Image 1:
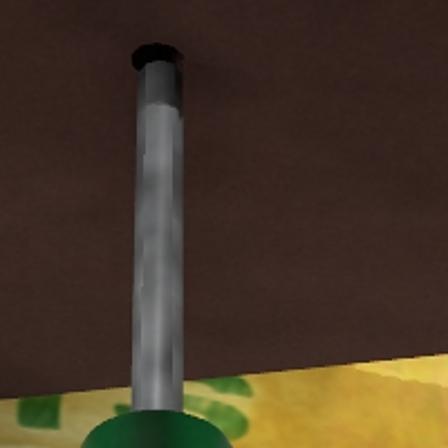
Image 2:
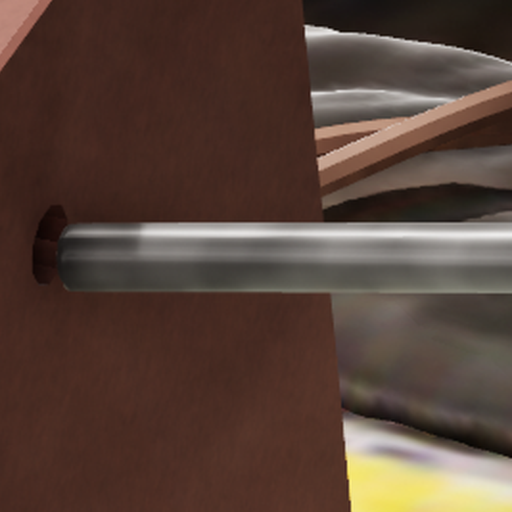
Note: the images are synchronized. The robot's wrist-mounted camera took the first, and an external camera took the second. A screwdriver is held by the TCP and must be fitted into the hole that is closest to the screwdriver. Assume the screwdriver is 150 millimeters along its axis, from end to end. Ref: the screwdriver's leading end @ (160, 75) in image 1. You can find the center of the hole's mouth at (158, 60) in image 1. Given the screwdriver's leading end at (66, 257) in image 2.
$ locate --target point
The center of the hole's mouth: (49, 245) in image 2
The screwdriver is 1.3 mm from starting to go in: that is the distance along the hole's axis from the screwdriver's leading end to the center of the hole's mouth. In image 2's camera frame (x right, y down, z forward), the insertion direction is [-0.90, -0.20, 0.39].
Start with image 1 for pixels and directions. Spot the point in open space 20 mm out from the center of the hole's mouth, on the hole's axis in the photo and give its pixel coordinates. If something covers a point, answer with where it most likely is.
(148, 218)
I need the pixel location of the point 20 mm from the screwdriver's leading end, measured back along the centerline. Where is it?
(159, 212)
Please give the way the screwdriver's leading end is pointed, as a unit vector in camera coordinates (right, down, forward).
[0.01, -0.88, 0.48]
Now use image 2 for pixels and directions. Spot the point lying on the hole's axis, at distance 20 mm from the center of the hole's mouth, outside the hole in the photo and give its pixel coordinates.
(300, 297)
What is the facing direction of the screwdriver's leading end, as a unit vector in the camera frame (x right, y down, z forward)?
[-0.91, -0.02, 0.42]
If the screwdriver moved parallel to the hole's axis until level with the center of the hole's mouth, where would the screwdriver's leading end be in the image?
(51, 254)
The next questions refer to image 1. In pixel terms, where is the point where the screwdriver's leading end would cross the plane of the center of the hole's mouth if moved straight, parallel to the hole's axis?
(161, 65)
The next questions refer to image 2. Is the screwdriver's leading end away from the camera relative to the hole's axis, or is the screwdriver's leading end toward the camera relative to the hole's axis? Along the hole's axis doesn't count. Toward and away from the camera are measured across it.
Away
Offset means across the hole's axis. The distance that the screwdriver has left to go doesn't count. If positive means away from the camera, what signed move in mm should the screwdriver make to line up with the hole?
-0.6 mm
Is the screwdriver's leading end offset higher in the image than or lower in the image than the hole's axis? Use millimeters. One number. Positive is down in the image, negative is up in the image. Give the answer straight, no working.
+0.6
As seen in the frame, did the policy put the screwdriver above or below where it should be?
Below
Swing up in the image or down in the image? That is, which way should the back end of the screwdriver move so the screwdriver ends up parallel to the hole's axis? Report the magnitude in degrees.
11° down
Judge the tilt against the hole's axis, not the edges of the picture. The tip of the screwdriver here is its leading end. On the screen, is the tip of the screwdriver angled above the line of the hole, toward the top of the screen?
No
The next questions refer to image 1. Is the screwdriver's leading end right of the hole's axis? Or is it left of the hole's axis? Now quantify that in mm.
0.4 mm right
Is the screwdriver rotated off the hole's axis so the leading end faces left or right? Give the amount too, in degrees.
2° left
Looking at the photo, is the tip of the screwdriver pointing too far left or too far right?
It's pointing too far left.
